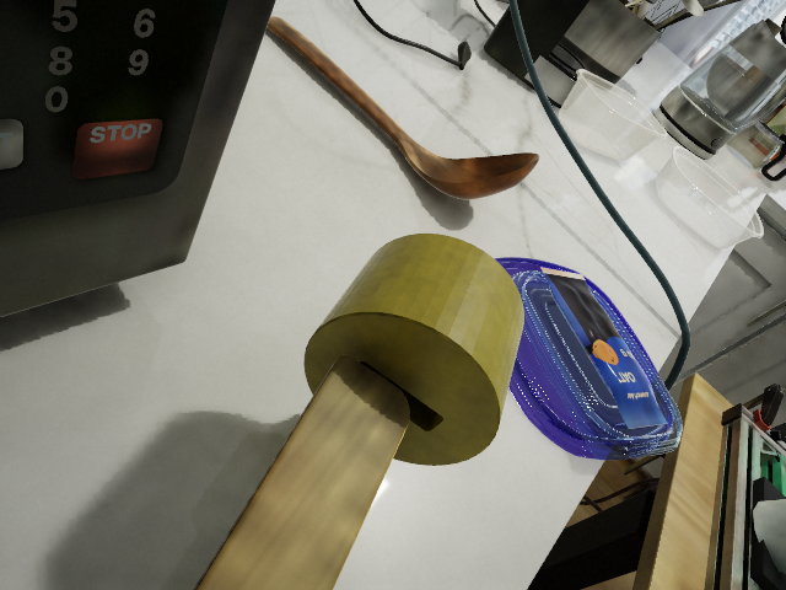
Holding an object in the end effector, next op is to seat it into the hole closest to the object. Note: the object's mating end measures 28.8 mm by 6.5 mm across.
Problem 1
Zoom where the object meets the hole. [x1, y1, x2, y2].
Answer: [170, 170, 590, 590]
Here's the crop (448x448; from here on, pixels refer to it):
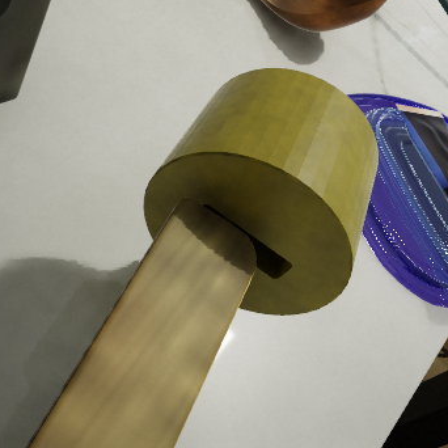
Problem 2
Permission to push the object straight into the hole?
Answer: Not yet. Swing the object's rear end 3° to the far side, pivoting on its leading end. Move the object 7.2 mm right and 6.8 mm to the far side. Then guide it straight in.
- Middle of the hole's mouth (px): (241, 242)
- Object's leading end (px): (223, 224)
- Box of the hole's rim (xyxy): [189, 202, 294, 280]
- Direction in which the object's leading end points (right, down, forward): [0.34, -0.51, 0.79]
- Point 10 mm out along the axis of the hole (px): (229, 266)
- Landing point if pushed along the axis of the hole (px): (226, 218)
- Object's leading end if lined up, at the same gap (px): (238, 248)
